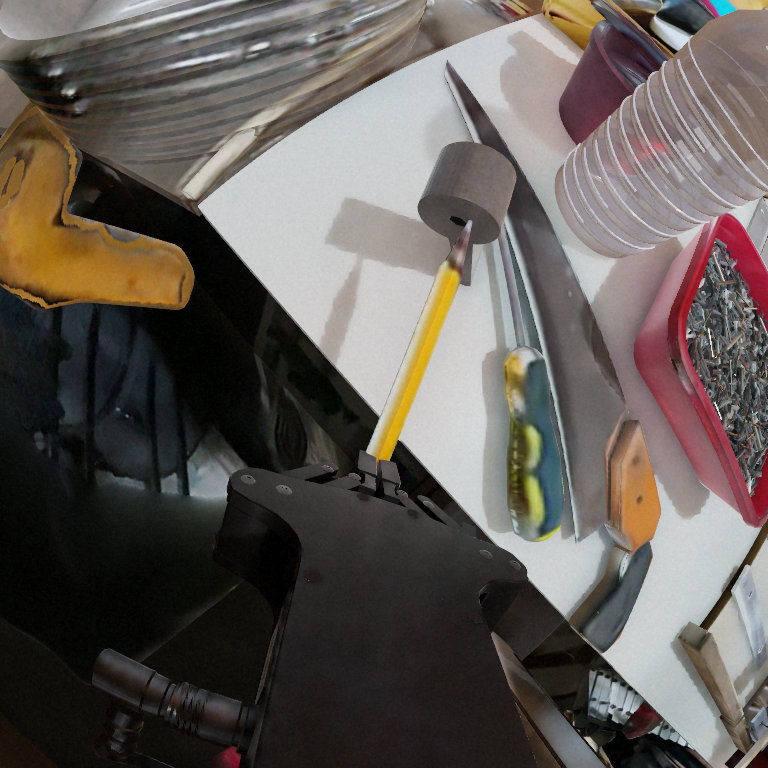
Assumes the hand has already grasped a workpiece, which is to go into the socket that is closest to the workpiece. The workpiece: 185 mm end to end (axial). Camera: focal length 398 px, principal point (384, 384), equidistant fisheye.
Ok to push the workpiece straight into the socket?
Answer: Not yet. Swing the workpiece's tail end 6° toward the viewer, pivoting on its leading end. Move the workpiece 5.0 mm to the left and 5.6 mm away from the viewer. Then slide it straight in.

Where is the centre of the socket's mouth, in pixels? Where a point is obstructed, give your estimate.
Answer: (458, 221)

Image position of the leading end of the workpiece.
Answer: (470, 220)

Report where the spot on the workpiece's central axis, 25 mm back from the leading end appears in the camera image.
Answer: (451, 270)

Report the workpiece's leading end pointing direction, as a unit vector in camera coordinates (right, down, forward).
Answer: [0.37, -0.93, -0.03]

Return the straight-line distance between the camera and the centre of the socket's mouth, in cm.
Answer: 18.5 cm

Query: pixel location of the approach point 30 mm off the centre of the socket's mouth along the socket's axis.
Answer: (438, 278)

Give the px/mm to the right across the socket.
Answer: 2.2

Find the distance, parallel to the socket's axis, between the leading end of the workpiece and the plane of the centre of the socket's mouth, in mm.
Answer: 0.8 mm

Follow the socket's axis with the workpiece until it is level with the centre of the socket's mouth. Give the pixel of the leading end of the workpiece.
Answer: (470, 219)

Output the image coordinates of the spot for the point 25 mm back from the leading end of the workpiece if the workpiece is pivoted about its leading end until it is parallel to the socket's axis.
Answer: (453, 268)
